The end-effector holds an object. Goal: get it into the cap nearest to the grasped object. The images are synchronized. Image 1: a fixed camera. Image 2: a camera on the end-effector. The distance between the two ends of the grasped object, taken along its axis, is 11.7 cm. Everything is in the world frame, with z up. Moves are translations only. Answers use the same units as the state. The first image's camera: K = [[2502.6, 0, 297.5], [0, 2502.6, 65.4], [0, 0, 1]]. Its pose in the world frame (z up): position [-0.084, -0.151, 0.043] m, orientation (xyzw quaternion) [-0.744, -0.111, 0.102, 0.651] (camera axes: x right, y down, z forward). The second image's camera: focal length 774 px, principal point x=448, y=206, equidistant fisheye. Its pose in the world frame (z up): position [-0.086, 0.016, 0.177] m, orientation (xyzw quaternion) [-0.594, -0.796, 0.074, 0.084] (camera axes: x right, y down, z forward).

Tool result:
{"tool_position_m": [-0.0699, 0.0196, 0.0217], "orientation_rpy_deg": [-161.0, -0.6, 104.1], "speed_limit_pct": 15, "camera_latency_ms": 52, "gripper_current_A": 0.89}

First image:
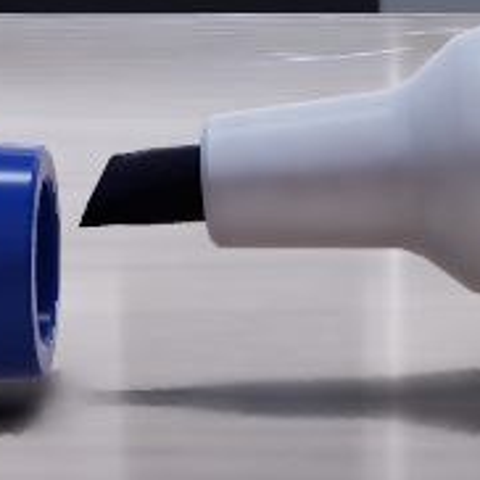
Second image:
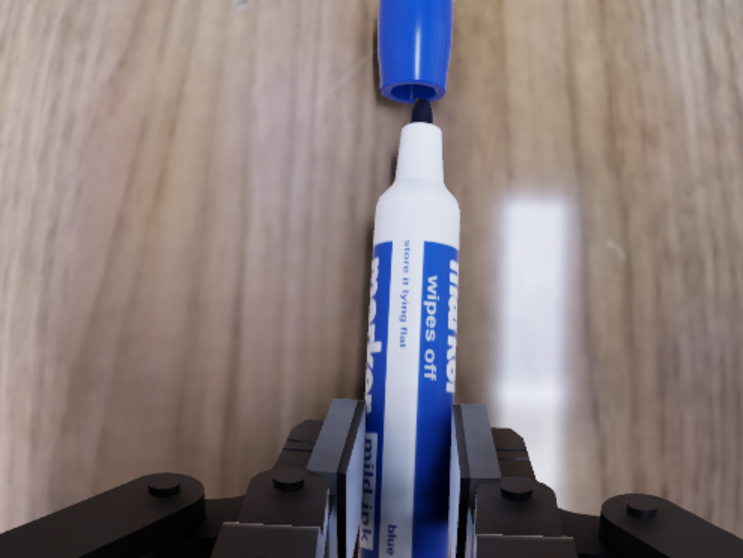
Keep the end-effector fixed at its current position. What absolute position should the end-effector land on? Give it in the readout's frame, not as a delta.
[-0.0699, 0.0196, 0.0217]
